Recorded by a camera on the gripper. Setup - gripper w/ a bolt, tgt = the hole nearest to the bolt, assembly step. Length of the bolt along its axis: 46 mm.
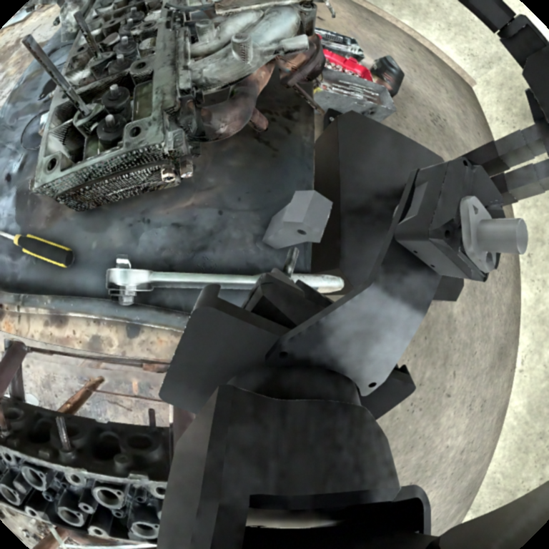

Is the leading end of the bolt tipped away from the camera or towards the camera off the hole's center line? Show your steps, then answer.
If it were straight, the bolt would be seen about 71° from end-on
It's seen about 46° from end-on
Its tail end leans 71 - 46 = 25° towards the camera, so its leading end points away from the camera
So: Away
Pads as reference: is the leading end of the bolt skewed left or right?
Right
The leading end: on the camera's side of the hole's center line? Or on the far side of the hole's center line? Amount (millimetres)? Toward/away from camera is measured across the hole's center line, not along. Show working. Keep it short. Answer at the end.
Leading end at (294, 250), hole at (301, 232)
Gap along the axis ≈ 18.5 mm
Pushed straight in, it lands at (301, 230)
Its miss has a component of 1.6 px towards the camera
Scale that way ≈ 0.47 px/mm
Offset = 1.6 / 0.47 = 3.4 mm
So: 3.4 mm to the camera's side
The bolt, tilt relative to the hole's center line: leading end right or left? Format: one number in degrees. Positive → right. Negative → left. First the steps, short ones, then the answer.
Leading end at (294, 250)
20 mm back along its center line: (288, 268)
If it were straight, that would be at (285, 272)
The difference has a component of 1.5 px right
At about 1.3 px/mm, that's 1.5 / 1.3 = 1.2 mm
Its tail end leans asin(1.2 / 20) = 3° that way, so its leading end points left
So: -3
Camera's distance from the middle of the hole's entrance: 21.5 cm
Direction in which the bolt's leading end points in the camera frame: [0.26, -0.75, 0.60]
